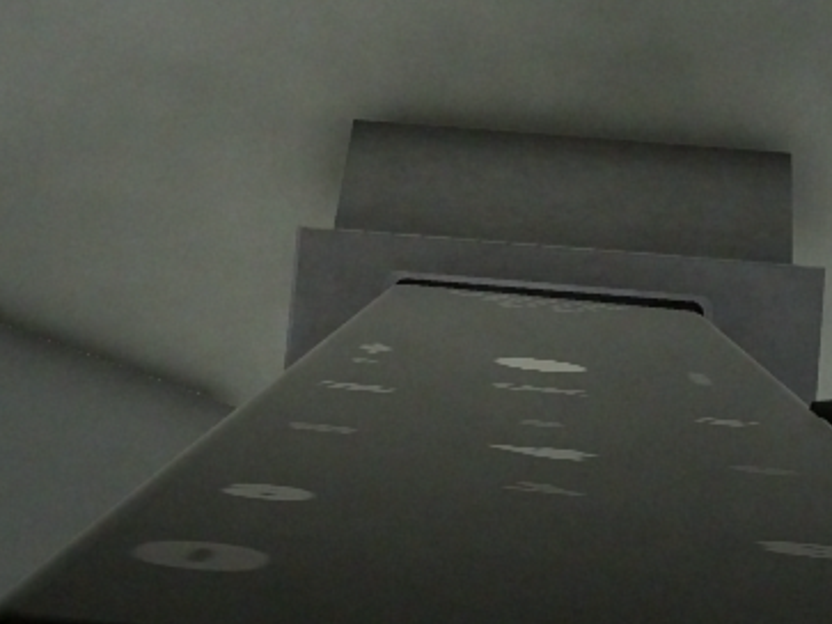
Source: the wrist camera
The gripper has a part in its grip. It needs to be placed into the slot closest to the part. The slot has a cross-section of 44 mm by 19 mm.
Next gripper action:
Swing the part's tail end 8 degrees toward the top of the picture, pivoting on its leading end. Then push it straight in.
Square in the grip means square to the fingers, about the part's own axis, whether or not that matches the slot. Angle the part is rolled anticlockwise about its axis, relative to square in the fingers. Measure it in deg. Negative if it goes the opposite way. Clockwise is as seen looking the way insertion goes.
-6
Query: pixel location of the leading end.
(540, 355)
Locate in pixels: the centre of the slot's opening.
(542, 354)
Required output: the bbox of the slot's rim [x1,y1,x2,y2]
[371, 269, 714, 440]
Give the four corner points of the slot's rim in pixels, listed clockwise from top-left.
(383, 269), (714, 296), (703, 440), (371, 411)
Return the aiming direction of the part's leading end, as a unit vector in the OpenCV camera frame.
[0.04, -0.06, 1.00]
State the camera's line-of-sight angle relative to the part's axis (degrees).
7 degrees
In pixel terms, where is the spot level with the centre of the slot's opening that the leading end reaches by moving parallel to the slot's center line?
(541, 356)
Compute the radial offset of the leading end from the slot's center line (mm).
0.3 mm
